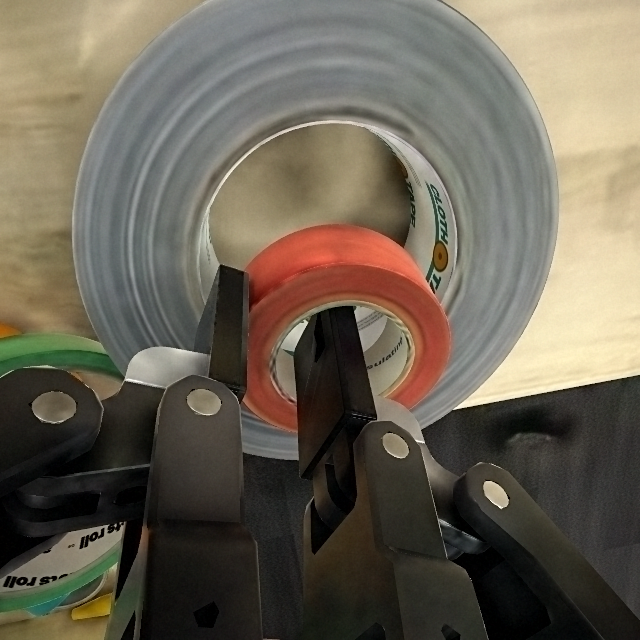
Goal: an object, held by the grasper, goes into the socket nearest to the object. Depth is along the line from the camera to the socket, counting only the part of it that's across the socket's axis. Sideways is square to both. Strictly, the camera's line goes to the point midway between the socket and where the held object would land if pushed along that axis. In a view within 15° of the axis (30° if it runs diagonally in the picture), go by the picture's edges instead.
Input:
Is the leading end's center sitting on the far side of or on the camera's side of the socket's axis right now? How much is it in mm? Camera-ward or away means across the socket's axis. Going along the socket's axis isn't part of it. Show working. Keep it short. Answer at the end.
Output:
Leading end at (329, 317), socket at (331, 263)
Gap along the axis ≈ 15.0 mm
Pushed straight in, it lands at (321, 297)
Its miss has a component of 26.4 px away from the camera
Scale that way ≈ 3.21 px/mm
Offset = 26.4 / 3.21 = 8.2 mm
Answer: far side, 8.2 mm
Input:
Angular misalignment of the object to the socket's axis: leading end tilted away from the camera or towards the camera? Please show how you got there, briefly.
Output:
Leading end at (329, 317)
10 mm back along its center line: (335, 339)
If it were straight, that would be at (336, 332)
The difference has a component of 6.7 px away from the camera
At about 3.57 px/mm, that's 6.7 / 3.57 = 1.9 mm
Its back end leans asin(1.9 / 10) = 11° that way, so its leading end points towards the camera
Answer: towards
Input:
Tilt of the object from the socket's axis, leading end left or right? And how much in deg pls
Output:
right, 6 deg
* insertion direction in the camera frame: [-0.14, -0.39, 0.91]
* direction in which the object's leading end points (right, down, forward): [-0.12, -0.58, 0.81]
